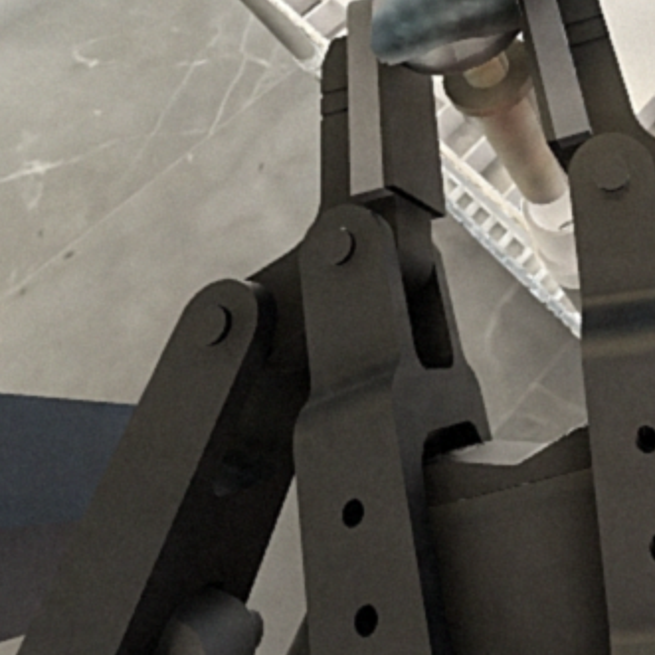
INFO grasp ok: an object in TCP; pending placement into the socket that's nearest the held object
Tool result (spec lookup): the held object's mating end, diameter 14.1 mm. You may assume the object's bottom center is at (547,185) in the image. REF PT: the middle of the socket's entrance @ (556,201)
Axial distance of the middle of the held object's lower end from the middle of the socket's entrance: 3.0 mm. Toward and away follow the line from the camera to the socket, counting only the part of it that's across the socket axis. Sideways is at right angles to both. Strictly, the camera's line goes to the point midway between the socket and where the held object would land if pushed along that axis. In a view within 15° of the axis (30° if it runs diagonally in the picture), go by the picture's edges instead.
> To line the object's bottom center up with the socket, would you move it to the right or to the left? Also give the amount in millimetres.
0.4 mm right
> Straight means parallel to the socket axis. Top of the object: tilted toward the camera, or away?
Away
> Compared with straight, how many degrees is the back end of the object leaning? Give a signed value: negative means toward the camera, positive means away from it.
+5°
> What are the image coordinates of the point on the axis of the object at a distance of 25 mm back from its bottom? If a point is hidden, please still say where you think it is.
(525,137)
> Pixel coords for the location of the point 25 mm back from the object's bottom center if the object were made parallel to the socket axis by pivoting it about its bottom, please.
(528,145)
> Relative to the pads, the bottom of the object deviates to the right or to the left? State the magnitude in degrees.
2 degrees left
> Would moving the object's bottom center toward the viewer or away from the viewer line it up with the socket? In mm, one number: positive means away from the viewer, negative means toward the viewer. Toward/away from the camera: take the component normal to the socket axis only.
-3.8
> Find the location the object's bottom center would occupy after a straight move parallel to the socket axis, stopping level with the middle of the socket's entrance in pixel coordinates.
(549,189)
